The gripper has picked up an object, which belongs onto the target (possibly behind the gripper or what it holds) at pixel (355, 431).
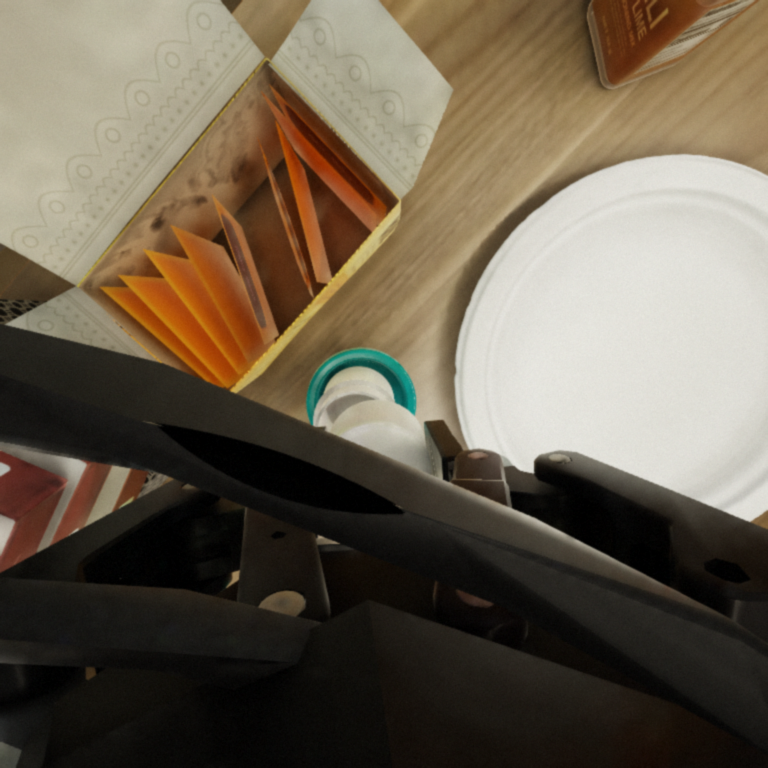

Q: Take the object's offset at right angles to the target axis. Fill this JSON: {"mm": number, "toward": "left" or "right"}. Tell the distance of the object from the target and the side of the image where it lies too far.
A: {"mm": 7, "toward": "right"}
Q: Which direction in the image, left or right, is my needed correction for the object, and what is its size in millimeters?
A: Left, 7 mm
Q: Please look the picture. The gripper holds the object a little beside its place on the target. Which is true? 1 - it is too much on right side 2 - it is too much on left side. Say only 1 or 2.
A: 1
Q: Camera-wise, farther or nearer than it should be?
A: Farther
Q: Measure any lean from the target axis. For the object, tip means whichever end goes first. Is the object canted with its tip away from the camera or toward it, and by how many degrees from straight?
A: Tip toward the camera, 7°
